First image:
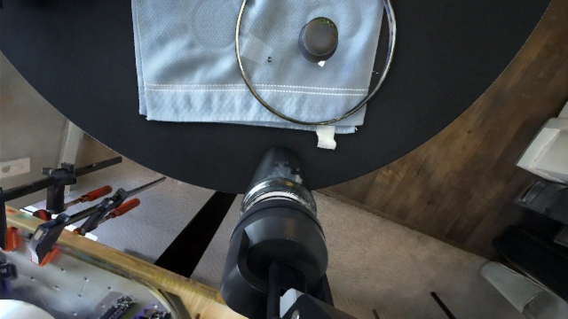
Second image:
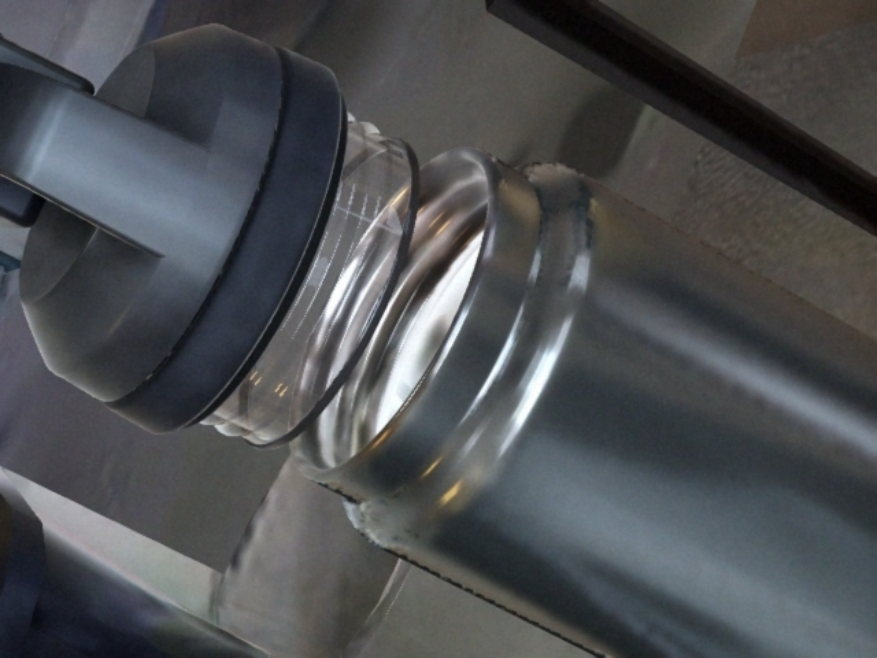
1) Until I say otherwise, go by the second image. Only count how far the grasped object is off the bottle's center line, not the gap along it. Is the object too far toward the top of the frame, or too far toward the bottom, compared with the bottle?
Too far toward the bottom
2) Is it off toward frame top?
No
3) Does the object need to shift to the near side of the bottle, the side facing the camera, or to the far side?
far
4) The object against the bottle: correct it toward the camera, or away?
away
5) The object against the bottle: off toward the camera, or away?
toward the camera
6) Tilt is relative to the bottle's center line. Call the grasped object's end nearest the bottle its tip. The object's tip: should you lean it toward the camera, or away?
away
